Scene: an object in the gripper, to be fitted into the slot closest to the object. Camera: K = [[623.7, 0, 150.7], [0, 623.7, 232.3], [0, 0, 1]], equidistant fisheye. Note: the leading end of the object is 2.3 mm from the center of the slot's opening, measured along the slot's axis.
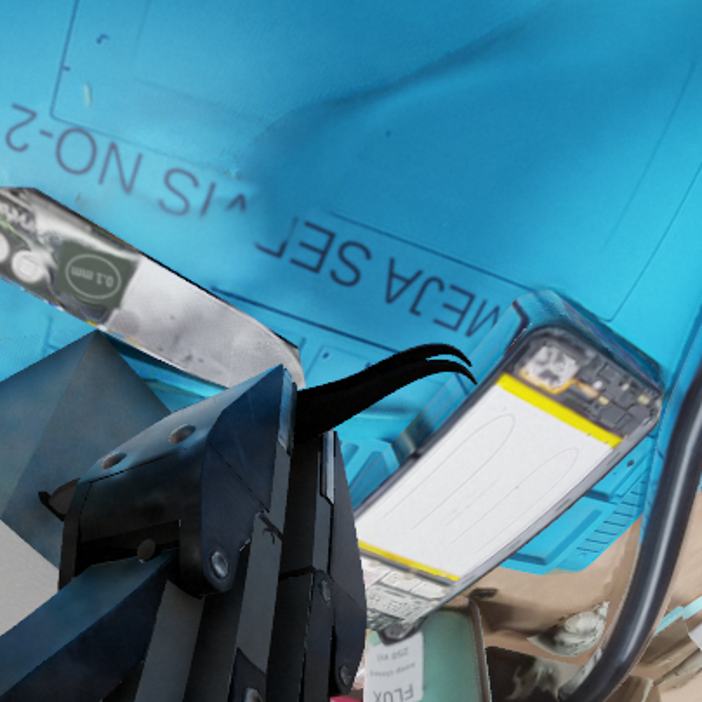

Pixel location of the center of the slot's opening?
(54, 506)
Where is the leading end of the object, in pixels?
(55, 505)
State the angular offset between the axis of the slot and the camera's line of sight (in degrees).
45.9
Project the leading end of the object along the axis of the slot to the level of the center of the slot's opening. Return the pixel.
(49, 507)
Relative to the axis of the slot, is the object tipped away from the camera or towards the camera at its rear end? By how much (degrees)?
0.3° towards
